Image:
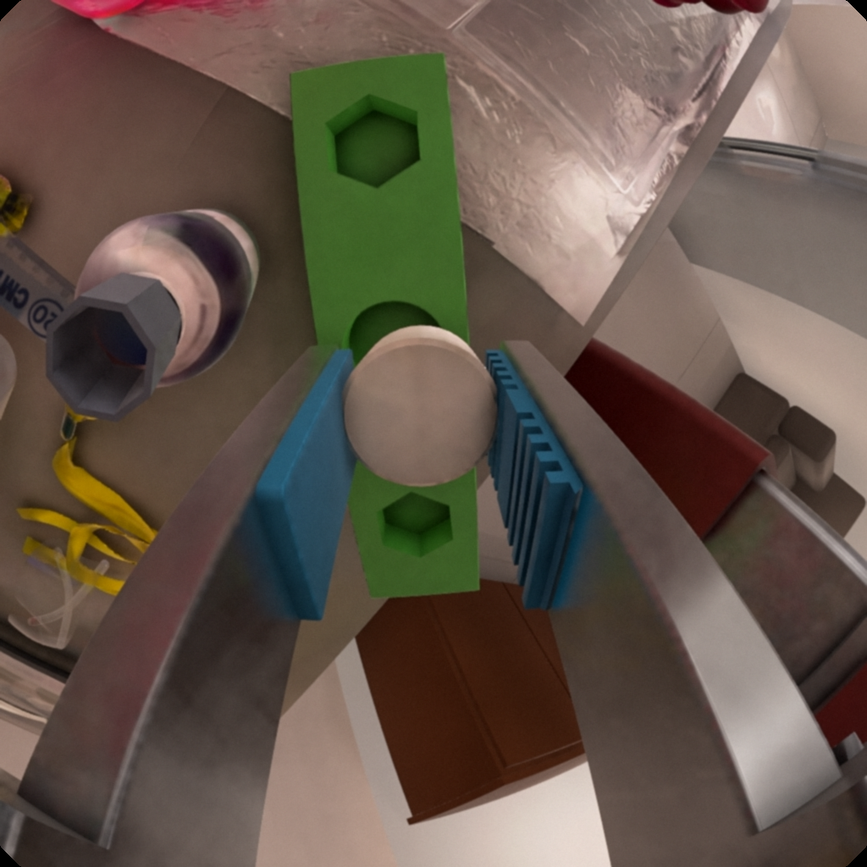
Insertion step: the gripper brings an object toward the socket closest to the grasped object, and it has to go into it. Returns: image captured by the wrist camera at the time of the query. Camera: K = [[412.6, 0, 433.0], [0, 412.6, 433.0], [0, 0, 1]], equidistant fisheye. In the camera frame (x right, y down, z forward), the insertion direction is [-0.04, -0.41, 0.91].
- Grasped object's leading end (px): (421, 385)
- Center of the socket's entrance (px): (394, 351)
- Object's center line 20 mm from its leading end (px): (419, 412)
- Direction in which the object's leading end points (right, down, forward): [-0.02, -0.34, 0.94]
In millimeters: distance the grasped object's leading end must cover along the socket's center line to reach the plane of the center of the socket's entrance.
Unclear from nearly end-on: probably 23 to 36 mm. A look from the side would help.
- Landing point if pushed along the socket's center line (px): (420, 352)
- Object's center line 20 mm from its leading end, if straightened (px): (422, 420)
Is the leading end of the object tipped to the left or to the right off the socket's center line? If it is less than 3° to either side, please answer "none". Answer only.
none
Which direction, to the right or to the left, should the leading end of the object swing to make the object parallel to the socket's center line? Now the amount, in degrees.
Left, 1.1°
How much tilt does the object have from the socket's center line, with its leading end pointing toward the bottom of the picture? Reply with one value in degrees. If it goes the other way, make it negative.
4.3
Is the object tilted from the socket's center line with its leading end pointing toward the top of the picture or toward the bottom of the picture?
Down
